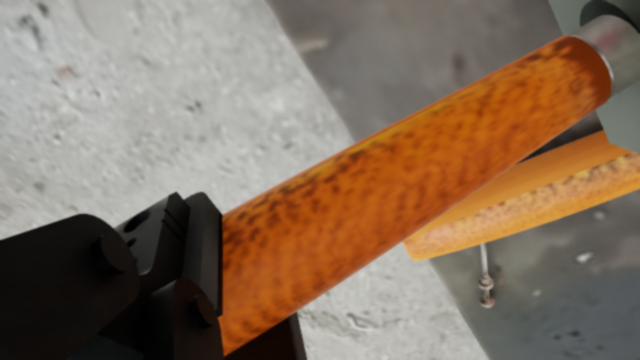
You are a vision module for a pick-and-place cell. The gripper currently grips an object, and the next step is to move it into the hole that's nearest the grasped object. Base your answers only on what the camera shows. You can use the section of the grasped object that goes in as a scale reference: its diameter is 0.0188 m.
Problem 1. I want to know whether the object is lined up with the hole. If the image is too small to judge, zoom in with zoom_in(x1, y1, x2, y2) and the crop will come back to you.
zoom_in(330, 0, 640, 310)
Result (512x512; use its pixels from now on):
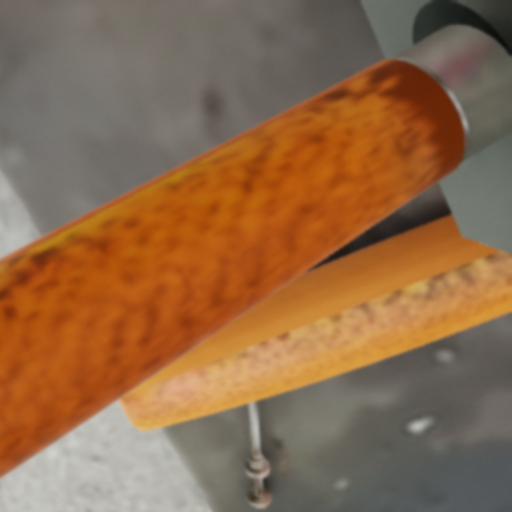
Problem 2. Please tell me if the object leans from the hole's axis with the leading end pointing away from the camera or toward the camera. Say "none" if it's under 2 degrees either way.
Away
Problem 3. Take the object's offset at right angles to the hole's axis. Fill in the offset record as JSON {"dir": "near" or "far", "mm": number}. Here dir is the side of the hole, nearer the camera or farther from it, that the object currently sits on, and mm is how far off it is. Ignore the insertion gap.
{"dir": "near", "mm": 13.2}
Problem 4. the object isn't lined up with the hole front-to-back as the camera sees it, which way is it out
forward, toward the camera
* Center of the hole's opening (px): (465, 69)
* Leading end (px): (484, 75)
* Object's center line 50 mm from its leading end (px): (173, 259)
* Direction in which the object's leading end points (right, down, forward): [0.86, -0.51, -0.04]
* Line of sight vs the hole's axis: 62.1 degrees
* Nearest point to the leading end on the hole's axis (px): (433, 88)
